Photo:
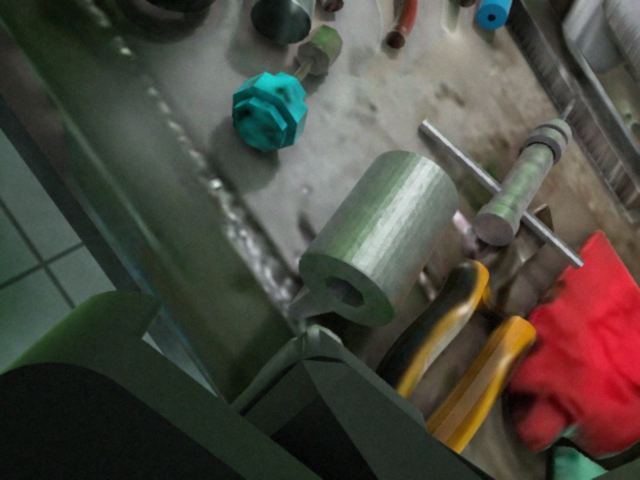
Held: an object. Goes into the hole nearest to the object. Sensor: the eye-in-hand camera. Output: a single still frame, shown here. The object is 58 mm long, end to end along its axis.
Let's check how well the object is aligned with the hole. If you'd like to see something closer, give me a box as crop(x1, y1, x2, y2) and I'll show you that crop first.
crop(280, 230, 430, 380)
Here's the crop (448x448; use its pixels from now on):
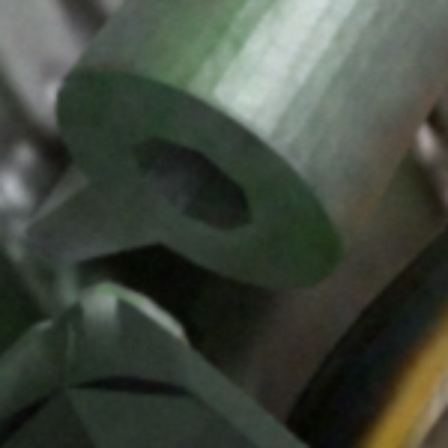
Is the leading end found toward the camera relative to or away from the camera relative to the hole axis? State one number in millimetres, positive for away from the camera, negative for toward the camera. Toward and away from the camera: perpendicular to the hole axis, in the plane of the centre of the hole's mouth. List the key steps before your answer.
Leading end at [141, 317], hole at [191, 184]
Gap along the axis ≈ 16.9 mm
Pushed straight in, it lands at [227, 185]
Its miss has a component of 19.1 px toward the camera
Scale that way ≈ 4.31 px/mm
Offset = 19.1 / 4.31 = 4.4 mm
Answer: -4.4
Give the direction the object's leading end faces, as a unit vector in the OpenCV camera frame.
[0.52, -0.71, 0.47]
